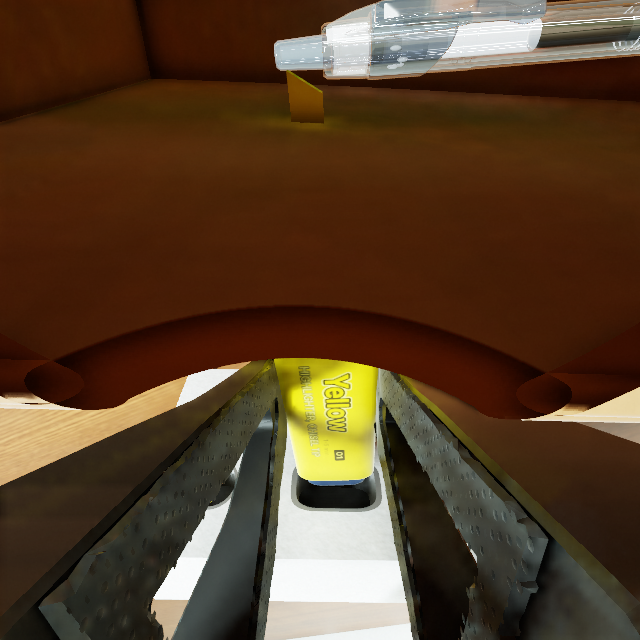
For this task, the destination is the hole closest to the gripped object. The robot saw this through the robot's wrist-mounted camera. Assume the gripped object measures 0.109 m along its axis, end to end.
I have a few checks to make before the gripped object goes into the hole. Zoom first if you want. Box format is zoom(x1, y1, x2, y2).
zoom(240, 310, 470, 540)
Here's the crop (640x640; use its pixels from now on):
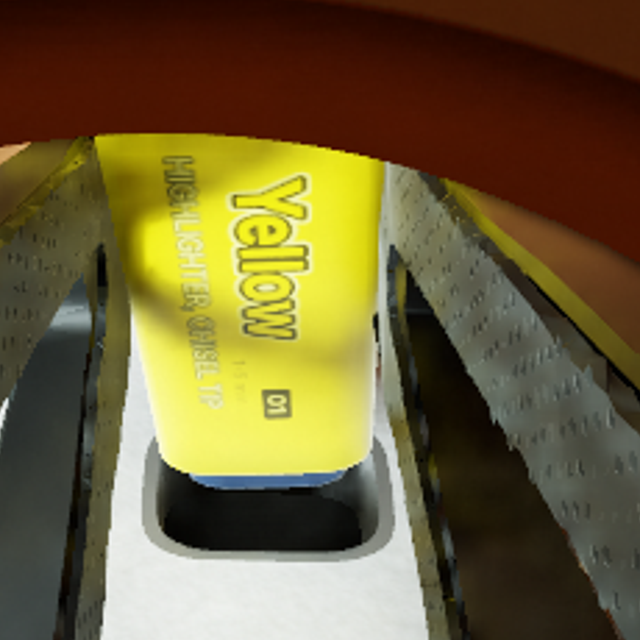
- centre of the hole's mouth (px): (267, 486)
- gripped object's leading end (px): (267, 453)
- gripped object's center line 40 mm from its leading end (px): (249, 231)
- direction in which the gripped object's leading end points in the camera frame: [0.07, 0.78, 0.62]
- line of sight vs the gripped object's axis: 28 degrees
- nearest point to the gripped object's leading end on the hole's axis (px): (267, 479)
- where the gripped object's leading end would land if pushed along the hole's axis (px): (267, 460)
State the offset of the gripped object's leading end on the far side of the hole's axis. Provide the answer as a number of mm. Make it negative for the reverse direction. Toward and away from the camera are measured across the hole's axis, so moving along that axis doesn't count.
3.1
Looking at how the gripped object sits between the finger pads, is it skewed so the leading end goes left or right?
right
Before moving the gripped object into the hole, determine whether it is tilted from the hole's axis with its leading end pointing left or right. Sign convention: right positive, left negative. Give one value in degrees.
4
